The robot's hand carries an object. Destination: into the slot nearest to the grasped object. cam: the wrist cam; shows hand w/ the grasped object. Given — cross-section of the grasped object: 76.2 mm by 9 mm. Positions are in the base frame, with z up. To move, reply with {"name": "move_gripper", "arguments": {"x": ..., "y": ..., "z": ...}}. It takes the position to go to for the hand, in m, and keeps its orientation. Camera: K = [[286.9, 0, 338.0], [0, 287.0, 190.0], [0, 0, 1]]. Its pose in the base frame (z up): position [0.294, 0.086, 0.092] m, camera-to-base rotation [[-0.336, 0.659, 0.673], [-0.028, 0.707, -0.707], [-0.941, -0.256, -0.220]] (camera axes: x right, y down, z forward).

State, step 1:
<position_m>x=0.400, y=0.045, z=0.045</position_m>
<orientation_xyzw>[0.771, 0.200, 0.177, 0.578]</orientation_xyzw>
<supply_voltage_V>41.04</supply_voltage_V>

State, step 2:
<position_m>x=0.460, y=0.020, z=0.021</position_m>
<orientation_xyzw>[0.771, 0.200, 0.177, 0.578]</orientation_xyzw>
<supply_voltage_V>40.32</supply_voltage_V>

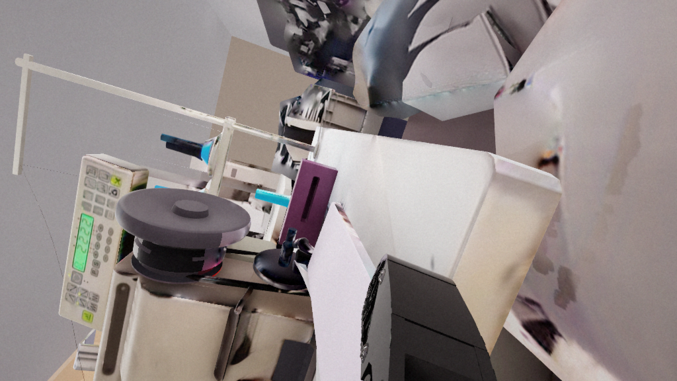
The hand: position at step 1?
x=0.400, y=0.045, z=0.045

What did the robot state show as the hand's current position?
x=0.460, y=0.020, z=0.021

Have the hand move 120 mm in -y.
{"name": "move_gripper", "arguments": {"x": 0.460, "y": -0.100, "z": 0.021}}
